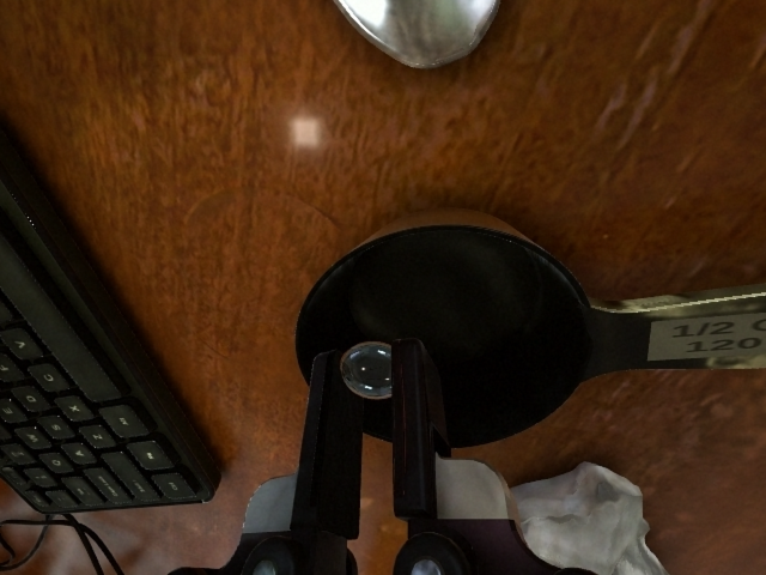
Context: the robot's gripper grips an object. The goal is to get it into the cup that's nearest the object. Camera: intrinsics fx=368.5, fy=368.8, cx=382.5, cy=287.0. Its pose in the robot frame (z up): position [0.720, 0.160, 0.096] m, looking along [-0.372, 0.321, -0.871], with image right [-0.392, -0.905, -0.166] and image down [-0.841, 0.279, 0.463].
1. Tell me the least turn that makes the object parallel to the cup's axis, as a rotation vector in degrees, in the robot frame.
[0, 11, 0]
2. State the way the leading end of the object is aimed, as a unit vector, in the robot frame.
[0.19, -0.01, -0.98]
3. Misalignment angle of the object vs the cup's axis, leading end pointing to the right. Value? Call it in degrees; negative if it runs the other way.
-5
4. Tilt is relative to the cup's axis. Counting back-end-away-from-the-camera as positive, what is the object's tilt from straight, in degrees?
10 degrees
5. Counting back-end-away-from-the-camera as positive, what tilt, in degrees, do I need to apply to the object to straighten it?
-10 degrees
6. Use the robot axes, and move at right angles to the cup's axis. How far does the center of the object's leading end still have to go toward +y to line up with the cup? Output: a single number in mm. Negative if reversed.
-10.7
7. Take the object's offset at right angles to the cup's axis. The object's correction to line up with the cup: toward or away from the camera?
Away
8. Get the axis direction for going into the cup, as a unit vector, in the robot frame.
[0.00, 0.00, -1.00]
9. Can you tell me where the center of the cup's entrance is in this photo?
(431, 355)
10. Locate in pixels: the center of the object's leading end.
(376, 359)
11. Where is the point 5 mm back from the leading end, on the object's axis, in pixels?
(374, 375)
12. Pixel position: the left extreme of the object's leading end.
(345, 355)
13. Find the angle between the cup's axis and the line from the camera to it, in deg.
38°
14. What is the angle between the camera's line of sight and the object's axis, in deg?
50°
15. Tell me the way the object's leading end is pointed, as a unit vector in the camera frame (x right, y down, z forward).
[0.09, -0.62, 0.78]
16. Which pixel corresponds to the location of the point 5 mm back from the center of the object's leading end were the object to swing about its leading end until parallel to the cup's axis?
(372, 372)
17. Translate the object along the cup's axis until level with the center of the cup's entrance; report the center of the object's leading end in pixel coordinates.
(383, 335)
